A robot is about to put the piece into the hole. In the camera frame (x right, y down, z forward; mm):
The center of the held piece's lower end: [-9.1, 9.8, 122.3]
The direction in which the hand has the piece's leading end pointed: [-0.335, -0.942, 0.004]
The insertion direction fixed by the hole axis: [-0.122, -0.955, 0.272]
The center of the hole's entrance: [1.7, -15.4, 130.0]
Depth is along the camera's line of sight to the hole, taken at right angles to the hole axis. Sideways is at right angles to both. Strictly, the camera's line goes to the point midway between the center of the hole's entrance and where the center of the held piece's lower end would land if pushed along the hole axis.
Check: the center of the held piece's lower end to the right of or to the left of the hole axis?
Left
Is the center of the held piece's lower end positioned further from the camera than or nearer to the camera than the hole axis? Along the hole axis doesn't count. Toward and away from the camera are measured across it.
Nearer
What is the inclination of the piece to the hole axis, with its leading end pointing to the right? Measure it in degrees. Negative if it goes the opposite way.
-12.7
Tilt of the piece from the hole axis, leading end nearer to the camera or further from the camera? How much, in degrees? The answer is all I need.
Nearer, 15.2 degrees
